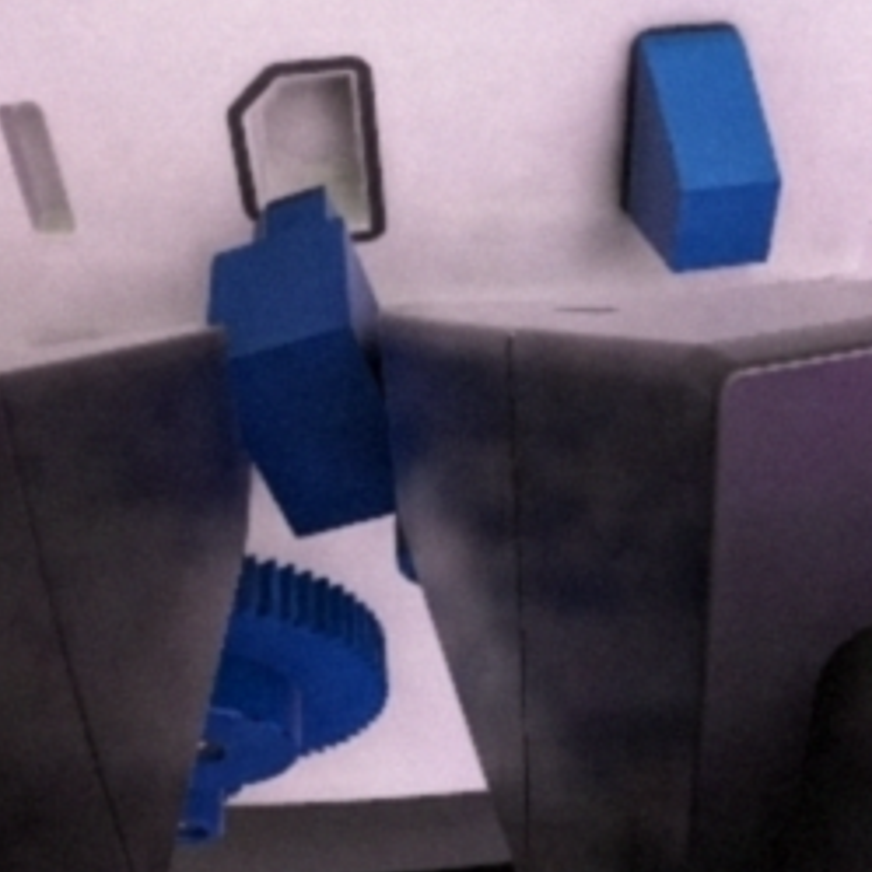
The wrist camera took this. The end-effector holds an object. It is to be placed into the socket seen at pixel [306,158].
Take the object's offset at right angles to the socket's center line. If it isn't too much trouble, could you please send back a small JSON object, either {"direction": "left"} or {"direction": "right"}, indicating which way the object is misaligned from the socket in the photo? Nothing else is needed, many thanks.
{"direction": "right"}
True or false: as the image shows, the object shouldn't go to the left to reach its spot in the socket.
False
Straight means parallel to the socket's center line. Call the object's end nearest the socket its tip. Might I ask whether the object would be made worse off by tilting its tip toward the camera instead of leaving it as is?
No
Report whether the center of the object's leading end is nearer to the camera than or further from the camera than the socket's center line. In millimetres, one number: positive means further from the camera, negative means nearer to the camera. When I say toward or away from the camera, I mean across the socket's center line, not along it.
9.9
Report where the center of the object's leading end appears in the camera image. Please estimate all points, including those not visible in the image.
[314, 263]
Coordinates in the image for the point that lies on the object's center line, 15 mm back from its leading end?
[317, 357]
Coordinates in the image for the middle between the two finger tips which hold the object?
[326, 354]
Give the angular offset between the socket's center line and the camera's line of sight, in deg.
36.7
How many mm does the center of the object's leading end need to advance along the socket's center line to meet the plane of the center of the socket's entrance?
4.3 mm
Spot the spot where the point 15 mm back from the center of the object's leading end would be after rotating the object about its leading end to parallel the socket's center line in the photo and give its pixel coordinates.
[315, 374]
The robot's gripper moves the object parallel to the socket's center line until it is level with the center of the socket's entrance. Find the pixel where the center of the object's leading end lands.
[313, 235]
